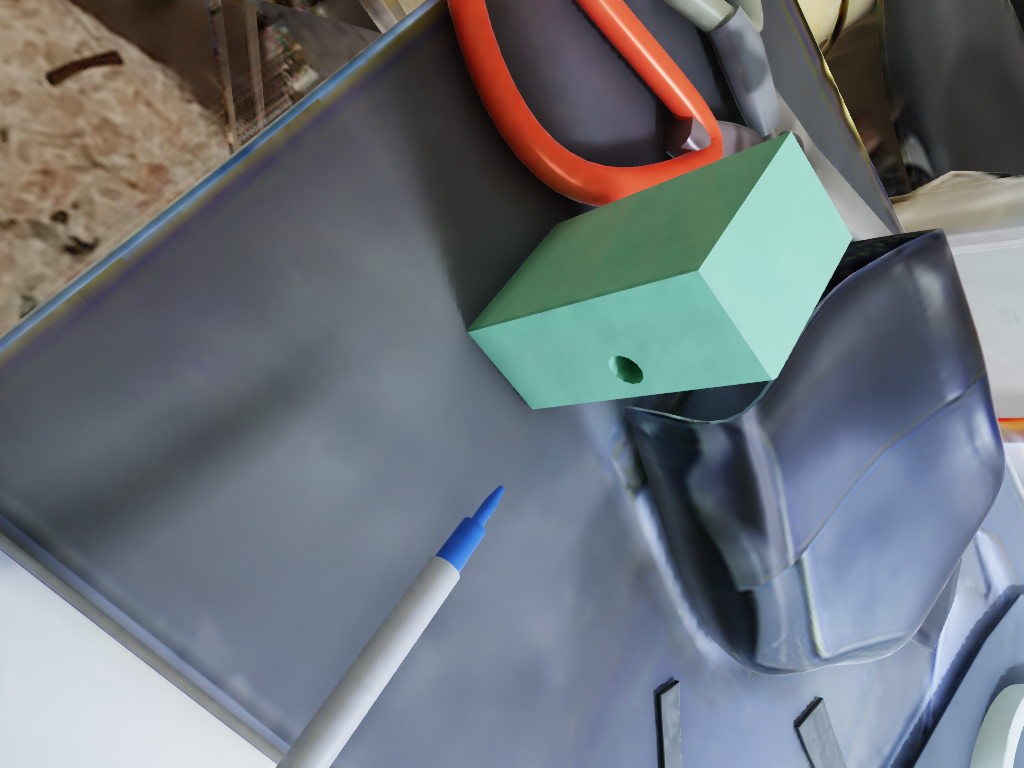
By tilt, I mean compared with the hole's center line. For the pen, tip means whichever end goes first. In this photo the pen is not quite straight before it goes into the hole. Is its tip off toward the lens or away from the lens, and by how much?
Away from the lens, 9°
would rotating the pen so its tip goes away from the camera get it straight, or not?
no
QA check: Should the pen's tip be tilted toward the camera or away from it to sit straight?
The tip should be tilted 9° toward the camera.
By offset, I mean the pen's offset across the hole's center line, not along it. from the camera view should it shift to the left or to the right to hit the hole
to the right
